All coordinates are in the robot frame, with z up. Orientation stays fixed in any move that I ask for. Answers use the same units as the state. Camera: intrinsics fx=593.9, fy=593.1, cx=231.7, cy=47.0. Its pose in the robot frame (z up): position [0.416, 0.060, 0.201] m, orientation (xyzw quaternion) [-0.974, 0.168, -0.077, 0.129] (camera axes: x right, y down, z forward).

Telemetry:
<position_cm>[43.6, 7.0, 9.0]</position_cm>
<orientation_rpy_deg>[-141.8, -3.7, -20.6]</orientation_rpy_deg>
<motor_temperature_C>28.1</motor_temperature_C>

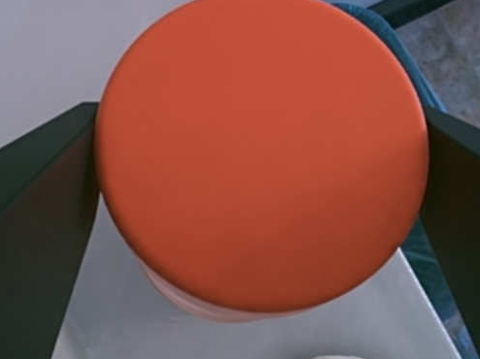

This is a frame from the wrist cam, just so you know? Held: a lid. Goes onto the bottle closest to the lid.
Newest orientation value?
[-141.8, -3.7, -20.6]

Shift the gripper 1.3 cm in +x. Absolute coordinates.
[44.9, 7.0, 9.0]
